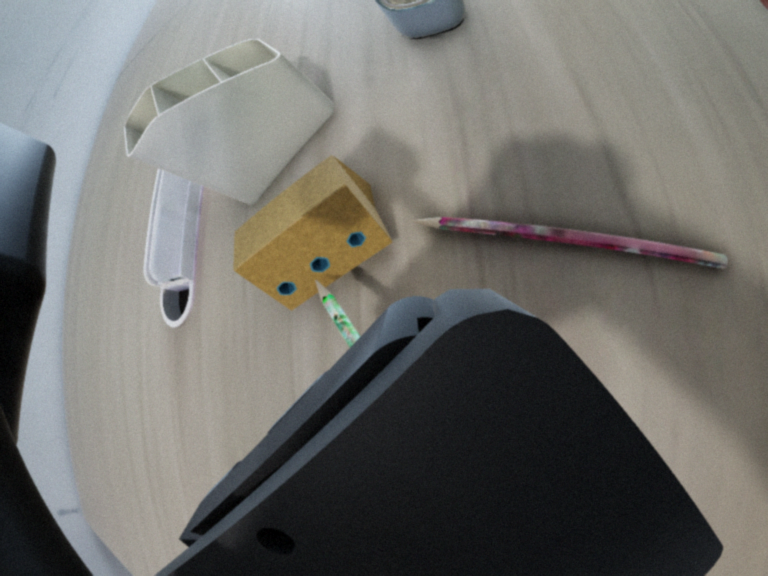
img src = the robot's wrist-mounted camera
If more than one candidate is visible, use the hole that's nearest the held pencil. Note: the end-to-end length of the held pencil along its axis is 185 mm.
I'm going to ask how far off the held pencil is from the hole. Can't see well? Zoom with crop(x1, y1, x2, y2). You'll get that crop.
crop(260, 240, 360, 340)
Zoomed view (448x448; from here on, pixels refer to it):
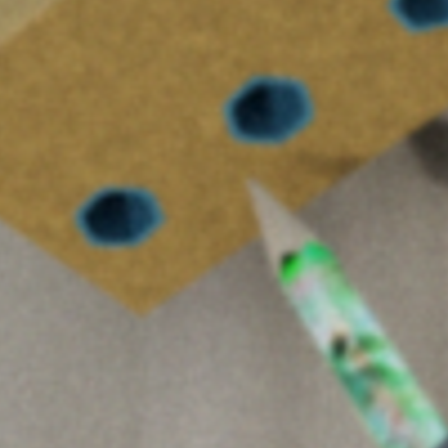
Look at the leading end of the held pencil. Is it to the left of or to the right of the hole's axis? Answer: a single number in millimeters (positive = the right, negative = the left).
-4.2
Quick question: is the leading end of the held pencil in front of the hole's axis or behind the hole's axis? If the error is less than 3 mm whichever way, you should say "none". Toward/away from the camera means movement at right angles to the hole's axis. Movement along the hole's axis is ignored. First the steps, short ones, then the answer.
Leading end at [251, 181], hole at [268, 111]
Gap along the axis ≈ 7.0 mm
Pushed straight in, it lands at [242, 143]
Its miss has a component of 25.3 px away from the viewer
Scale that way ≈ 5.81 px/mm
Offset = 25.3 / 5.81 = 4.4 mm
=> behind
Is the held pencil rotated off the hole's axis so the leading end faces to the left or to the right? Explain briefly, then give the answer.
Leading end at [251, 181]
30 mm back along its center line: [343, 328]
If it were straight, that would be at [296, 365]
The difference has a component of 54.3 px to the right
At about 8.99 px/mm, that's 54.3 / 8.99 = 6.0 mm
Its back end leans asin(6.0 / 30) = 12° that way, so its leading end points to the left
=> left
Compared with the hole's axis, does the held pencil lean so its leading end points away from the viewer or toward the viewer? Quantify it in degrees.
away, 6°
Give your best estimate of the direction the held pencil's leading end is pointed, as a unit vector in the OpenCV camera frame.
[-0.48, -0.56, 0.68]
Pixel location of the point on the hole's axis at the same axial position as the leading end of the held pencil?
[278, 148]
